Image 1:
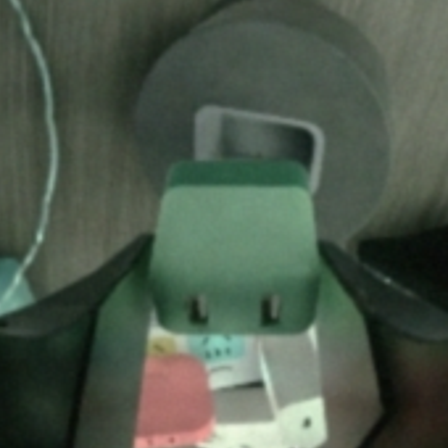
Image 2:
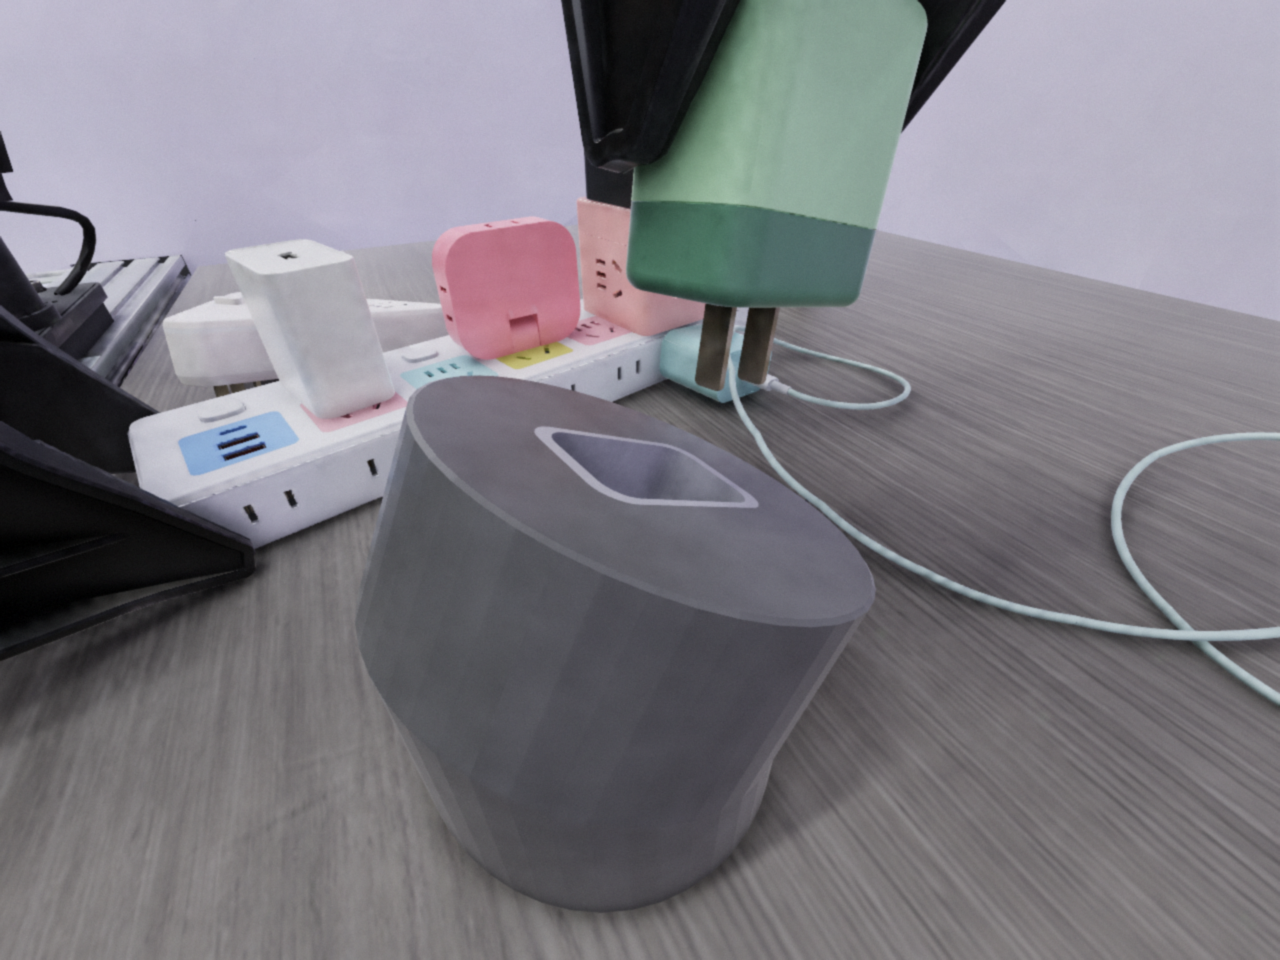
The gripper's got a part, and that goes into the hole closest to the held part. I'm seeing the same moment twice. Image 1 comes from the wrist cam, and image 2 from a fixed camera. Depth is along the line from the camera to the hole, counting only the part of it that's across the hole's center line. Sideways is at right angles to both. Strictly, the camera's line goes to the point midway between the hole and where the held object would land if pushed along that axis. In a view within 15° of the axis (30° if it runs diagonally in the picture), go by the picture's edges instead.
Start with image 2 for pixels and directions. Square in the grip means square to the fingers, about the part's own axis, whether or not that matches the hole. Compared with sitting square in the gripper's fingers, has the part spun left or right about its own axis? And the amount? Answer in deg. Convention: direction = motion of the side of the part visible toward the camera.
1° right
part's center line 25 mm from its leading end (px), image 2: (754, 244)
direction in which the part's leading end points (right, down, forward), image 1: [0.00, -0.64, 0.77]
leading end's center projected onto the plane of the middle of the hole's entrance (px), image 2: (682, 489)
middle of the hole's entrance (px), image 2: (653, 468)
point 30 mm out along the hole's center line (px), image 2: (710, 336)

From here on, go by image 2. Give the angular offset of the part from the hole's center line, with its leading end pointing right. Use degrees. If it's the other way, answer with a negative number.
15

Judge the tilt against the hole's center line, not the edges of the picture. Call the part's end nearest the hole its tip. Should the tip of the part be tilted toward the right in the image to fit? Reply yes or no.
no

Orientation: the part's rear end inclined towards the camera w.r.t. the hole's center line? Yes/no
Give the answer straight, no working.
yes
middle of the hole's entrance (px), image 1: (256, 152)
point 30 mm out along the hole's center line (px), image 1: (233, 194)

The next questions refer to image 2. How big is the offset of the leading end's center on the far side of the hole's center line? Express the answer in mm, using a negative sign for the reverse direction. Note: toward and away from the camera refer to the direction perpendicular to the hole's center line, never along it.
-5.7

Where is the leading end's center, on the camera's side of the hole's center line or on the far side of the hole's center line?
camera's side
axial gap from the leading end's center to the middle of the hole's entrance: 23.4 mm
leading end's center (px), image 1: (239, 160)
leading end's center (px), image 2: (730, 384)
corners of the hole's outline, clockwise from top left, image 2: (540, 429), (677, 448), (755, 503), (616, 497)
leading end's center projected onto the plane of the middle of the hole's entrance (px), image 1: (257, 130)

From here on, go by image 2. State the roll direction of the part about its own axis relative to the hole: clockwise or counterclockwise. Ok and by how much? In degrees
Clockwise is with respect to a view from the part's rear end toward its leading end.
3° counterclockwise
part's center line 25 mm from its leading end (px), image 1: (237, 211)
